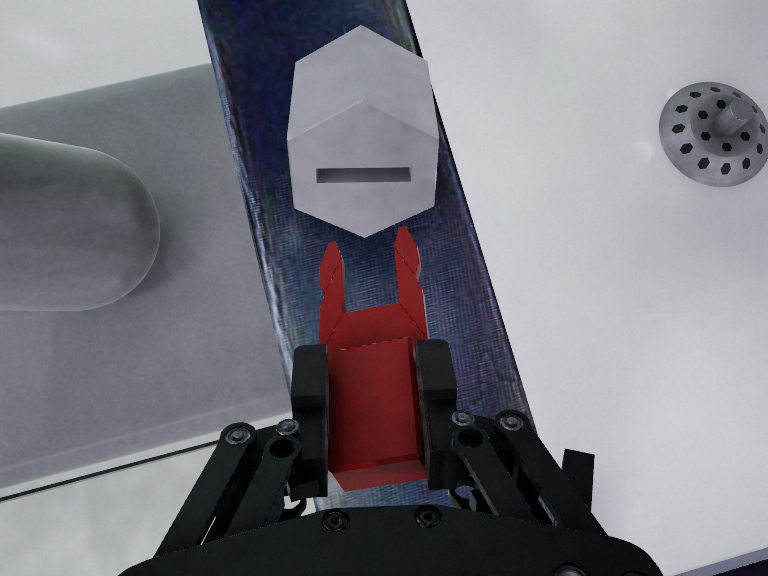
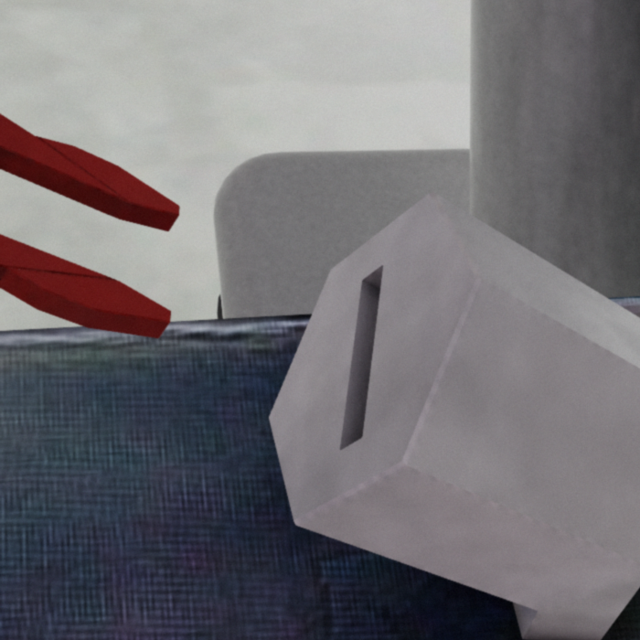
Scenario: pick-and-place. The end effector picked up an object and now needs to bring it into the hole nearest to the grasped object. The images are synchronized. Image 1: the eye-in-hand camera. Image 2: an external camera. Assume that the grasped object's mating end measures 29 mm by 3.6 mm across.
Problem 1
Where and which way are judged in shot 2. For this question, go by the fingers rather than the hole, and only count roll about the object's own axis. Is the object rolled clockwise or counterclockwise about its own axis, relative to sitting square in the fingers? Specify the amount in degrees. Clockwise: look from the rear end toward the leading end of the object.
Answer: 14.5° counterclockwise

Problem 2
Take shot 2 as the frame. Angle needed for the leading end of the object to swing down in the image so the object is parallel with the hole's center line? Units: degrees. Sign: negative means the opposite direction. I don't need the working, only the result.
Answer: 3.3

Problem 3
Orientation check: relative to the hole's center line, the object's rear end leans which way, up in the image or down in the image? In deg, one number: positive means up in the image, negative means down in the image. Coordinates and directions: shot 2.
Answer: -3.3

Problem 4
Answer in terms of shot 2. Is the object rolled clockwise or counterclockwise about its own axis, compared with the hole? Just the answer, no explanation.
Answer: counterclockwise

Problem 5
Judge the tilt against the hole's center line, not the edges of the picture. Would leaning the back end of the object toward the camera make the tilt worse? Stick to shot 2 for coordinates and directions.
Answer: No

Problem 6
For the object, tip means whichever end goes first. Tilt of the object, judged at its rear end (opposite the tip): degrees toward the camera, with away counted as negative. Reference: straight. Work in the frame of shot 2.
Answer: -2.5°
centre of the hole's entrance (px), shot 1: (363, 175)
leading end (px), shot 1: (368, 238)
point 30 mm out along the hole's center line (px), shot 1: (365, 235)
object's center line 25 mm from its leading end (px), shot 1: (371, 303)
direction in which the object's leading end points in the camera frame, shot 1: [-0.05, -0.76, 0.65]
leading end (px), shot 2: (170, 269)
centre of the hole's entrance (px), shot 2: (362, 354)
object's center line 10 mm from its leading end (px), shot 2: (95, 239)
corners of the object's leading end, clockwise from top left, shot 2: (180, 203), (170, 324), (158, 342), (169, 220)
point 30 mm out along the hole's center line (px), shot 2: (178, 267)
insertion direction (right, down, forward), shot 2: [0.71, 0.34, 0.61]
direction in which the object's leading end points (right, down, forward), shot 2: [0.76, 0.30, 0.58]
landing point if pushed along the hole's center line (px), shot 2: (360, 360)
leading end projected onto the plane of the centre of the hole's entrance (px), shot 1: (366, 175)

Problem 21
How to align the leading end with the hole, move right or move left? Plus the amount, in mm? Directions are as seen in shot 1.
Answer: 1 mm left
